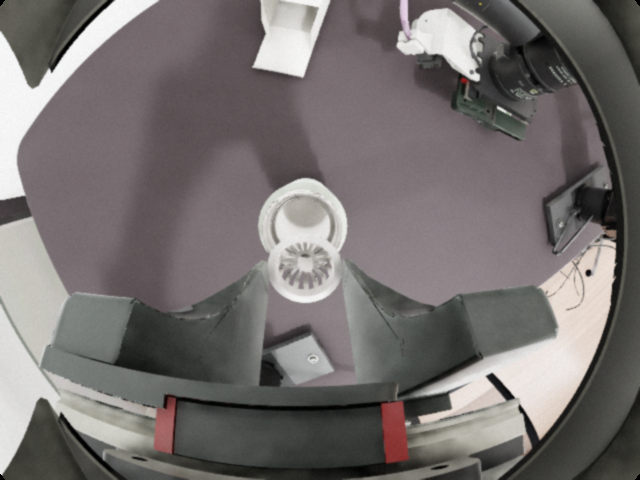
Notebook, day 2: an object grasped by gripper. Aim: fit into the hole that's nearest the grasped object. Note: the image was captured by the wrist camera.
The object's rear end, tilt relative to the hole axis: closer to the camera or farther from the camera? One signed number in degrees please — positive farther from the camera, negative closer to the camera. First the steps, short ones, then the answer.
If it were straight, the object would be seen about 18° from end-on
It's seen about 22° from end-on
Its rear end leans 22 - 18 = 4° farther from the camera, so its leading end points closer to the camera
So: 4

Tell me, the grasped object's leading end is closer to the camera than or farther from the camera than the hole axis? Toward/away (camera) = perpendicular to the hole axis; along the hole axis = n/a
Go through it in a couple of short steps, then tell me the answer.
Leading end at x=305, y=259, hole at x=301, y=232
Gap along the axis ≈ 3.5 mm
Pushed straight in, it lands at x=305, y=257
Its miss has a component of 24.2 px farther from the camera
Scale that way ≈ 1.55 px/mm
Offset = 24.2 / 1.55 = 15.6 mm
So: farther
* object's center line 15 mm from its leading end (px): x=304, y=268
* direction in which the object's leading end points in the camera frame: [-0.03, -0.31, 0.95]
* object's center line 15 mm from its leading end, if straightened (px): x=305, y=267
